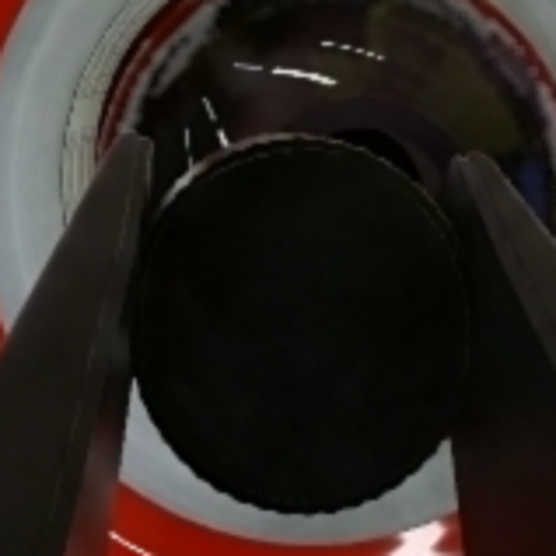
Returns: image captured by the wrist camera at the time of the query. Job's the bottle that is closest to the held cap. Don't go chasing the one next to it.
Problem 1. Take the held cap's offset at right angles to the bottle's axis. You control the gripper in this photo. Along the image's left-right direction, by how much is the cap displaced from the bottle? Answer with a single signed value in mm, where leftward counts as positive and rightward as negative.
+7.3 mm
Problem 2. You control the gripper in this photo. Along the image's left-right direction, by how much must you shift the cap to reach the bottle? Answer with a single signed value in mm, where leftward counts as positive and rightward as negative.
-7.3 mm
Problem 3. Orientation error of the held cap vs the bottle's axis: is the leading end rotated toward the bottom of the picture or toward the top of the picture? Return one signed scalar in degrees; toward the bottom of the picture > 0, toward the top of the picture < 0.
2
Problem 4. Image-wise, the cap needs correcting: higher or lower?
Higher
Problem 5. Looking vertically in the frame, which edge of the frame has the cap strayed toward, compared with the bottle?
The bottom edge
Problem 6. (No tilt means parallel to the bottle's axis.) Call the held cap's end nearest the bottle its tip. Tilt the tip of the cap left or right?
Right
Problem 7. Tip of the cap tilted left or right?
Left
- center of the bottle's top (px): (364, 221)
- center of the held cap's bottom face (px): (287, 289)
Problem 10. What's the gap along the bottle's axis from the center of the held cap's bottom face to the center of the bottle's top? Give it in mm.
Can't tell exactly when looking along the axis: roughly 0 to 9 mm. A look from the side would help.
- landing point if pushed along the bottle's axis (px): (285, 283)
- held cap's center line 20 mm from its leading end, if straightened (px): (294, 326)
